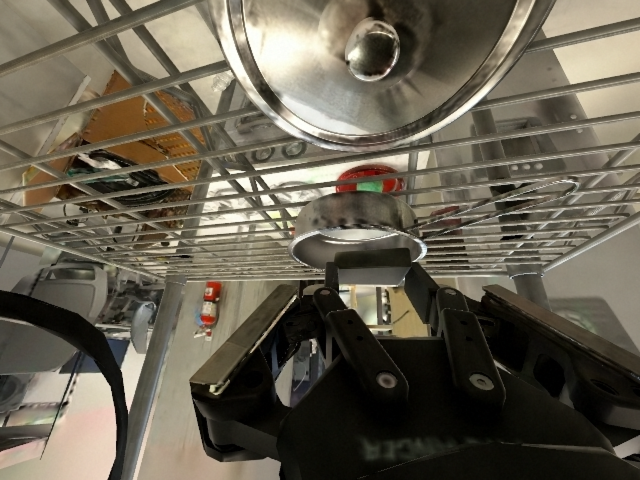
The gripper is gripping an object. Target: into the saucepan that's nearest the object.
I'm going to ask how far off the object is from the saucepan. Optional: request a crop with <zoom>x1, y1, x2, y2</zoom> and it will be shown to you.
<zoom>200, 90, 540, 430</zoom>
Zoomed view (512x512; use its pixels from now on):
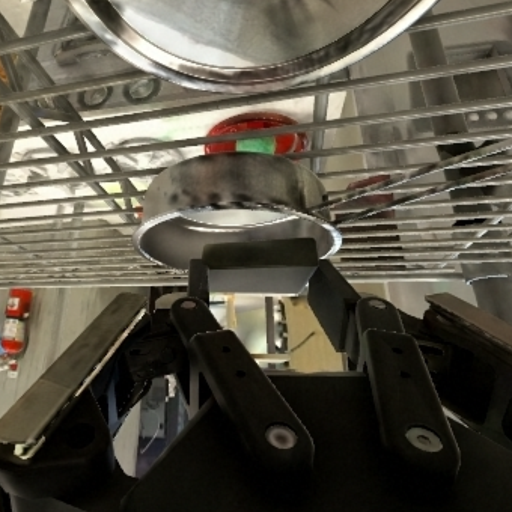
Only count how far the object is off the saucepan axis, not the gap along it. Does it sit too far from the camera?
No.
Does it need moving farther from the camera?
Yes.
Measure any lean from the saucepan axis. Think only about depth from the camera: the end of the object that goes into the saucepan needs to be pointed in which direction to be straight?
Toward the camera
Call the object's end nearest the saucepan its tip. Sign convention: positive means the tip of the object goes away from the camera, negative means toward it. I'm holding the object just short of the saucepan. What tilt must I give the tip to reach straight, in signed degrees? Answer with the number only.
-6
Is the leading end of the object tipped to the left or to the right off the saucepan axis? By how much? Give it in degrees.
3° left
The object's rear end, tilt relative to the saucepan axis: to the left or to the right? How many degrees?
3° right
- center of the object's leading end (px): x=257, y=253
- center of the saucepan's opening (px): x=233, y=250
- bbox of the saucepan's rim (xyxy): [140, 210, 331, 275]
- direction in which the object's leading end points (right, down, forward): [0.01, -0.87, 0.48]
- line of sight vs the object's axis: 66°
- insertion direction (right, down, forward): [0.05, -0.92, 0.39]
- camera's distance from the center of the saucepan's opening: 18.7 cm
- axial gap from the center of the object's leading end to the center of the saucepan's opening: 4 mm
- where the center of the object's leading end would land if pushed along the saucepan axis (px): x=257, y=245
